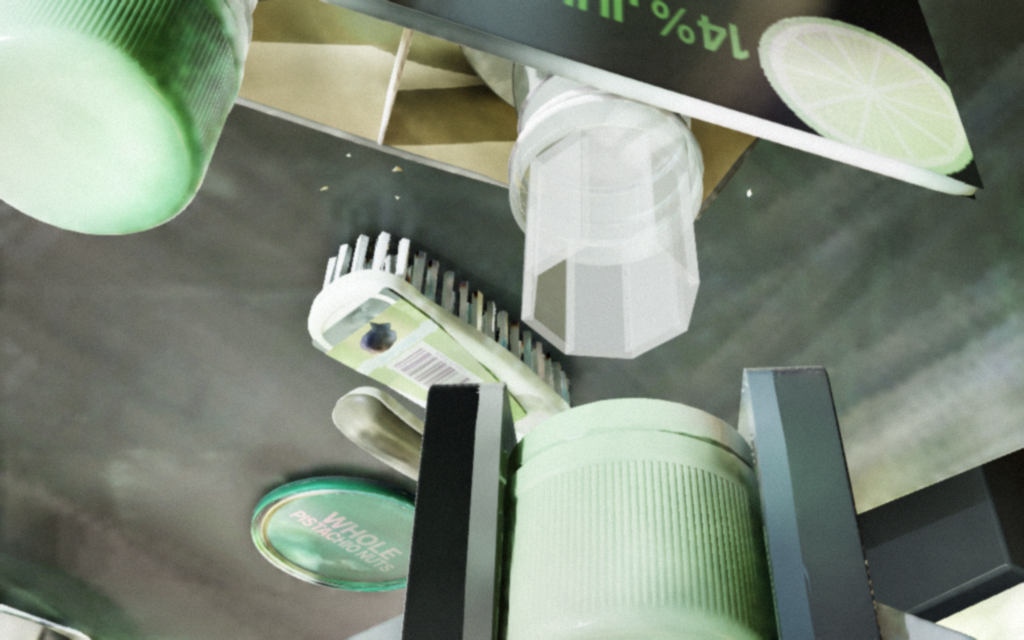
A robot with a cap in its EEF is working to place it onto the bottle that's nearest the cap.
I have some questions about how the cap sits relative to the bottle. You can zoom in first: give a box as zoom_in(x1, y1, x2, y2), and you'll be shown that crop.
zoom_in(270, 20, 890, 640)
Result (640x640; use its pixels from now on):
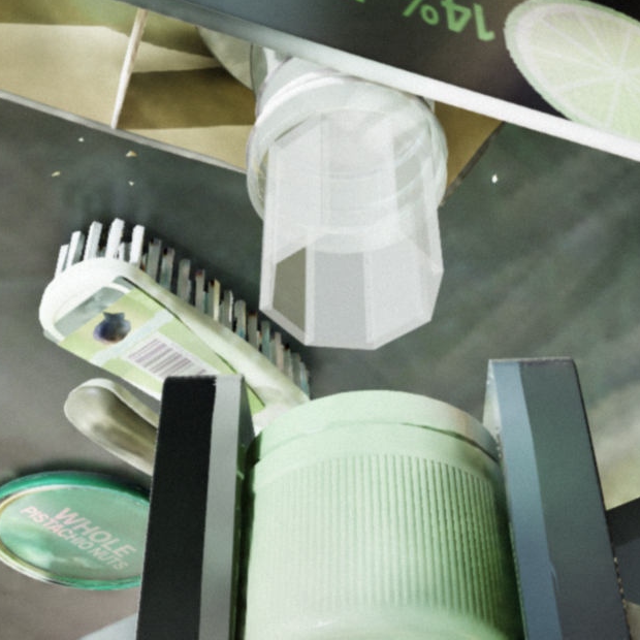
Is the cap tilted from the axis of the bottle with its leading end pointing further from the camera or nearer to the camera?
further
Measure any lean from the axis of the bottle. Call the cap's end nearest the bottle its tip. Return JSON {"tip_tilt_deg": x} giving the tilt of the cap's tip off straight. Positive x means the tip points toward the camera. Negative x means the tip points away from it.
{"tip_tilt_deg": -4}
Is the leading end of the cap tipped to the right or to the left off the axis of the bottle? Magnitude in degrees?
0°
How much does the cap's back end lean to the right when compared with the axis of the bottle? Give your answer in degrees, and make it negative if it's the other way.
0
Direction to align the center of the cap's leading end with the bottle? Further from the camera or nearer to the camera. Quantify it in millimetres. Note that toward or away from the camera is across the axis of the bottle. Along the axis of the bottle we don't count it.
0.2 mm nearer
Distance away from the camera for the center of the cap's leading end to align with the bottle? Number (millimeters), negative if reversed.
-0.2
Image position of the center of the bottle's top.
(349, 290)
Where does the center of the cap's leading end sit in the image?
(371, 478)
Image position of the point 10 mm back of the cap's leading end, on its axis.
(376, 568)
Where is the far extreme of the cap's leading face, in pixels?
(373, 554)
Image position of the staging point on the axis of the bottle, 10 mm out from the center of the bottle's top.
(351, 360)
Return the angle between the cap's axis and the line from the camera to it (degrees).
52
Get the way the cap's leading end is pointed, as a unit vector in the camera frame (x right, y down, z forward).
[0.04, -0.68, 0.73]
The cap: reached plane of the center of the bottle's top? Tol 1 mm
no
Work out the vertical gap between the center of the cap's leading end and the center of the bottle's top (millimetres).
24.4
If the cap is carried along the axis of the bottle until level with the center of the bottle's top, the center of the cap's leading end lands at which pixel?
(364, 291)
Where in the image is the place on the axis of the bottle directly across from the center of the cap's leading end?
(354, 477)
